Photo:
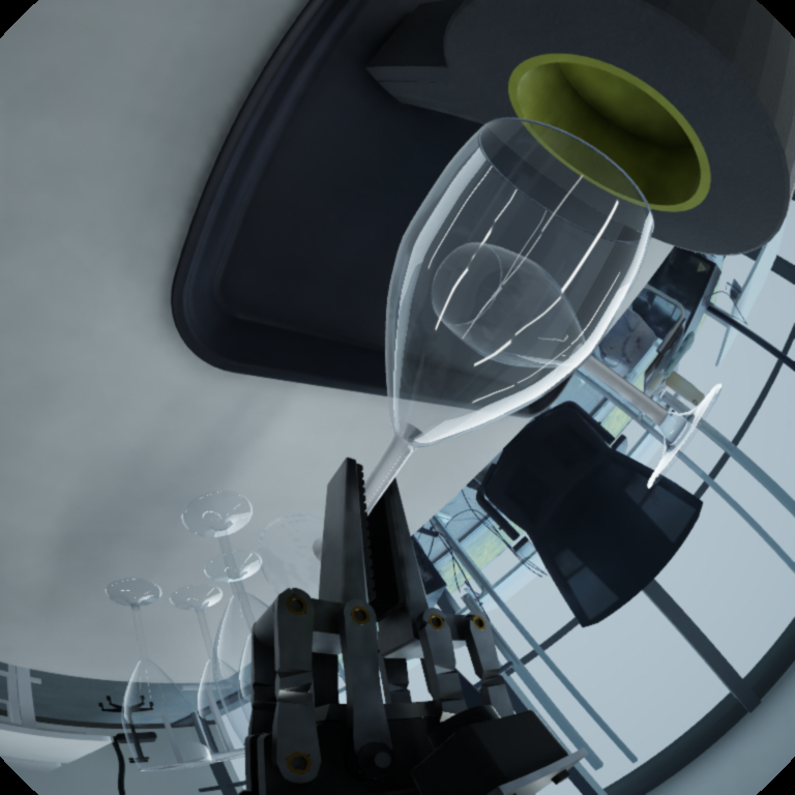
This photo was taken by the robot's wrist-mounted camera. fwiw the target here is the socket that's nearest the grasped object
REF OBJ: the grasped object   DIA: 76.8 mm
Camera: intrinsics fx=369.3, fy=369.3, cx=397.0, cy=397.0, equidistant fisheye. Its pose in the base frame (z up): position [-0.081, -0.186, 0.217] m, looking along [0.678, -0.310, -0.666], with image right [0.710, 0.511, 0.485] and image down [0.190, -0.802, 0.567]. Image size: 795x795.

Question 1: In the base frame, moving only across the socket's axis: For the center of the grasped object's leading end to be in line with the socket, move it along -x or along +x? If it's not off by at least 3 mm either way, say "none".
+x
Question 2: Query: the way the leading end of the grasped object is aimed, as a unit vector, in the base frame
[-0.01, 1.00, -0.01]
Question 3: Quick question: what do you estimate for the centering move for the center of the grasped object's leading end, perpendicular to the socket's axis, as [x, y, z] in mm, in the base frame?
[3.8, 0.0, 2.9]
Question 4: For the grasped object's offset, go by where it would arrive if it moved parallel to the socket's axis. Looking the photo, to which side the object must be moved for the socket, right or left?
Right
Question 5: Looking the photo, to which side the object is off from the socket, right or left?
Left
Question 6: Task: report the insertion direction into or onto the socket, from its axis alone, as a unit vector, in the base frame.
[0.00, 1.00, 0.00]
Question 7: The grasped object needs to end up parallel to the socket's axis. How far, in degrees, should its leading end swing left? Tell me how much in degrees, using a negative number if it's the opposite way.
-1
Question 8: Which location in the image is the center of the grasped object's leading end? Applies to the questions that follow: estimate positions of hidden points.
[564, 183]
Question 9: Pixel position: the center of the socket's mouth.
[606, 139]
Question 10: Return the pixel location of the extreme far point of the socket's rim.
[583, 174]
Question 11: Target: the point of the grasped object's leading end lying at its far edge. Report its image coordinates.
[549, 210]
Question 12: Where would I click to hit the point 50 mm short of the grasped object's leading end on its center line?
[496, 295]
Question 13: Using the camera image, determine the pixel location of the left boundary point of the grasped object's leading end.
[479, 137]
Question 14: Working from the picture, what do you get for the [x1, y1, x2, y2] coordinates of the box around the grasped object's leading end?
[479, 116, 653, 242]
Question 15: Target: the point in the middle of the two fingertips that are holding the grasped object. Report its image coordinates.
[361, 484]
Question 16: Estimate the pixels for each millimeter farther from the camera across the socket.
1.3
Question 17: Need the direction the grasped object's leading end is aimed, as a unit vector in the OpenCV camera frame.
[0.50, -0.81, -0.30]
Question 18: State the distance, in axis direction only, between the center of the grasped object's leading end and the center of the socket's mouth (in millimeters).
28.1 mm
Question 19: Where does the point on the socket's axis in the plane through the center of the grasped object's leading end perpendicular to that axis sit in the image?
[575, 191]
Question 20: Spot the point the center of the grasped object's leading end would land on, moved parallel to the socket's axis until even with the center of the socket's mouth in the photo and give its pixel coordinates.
[596, 131]
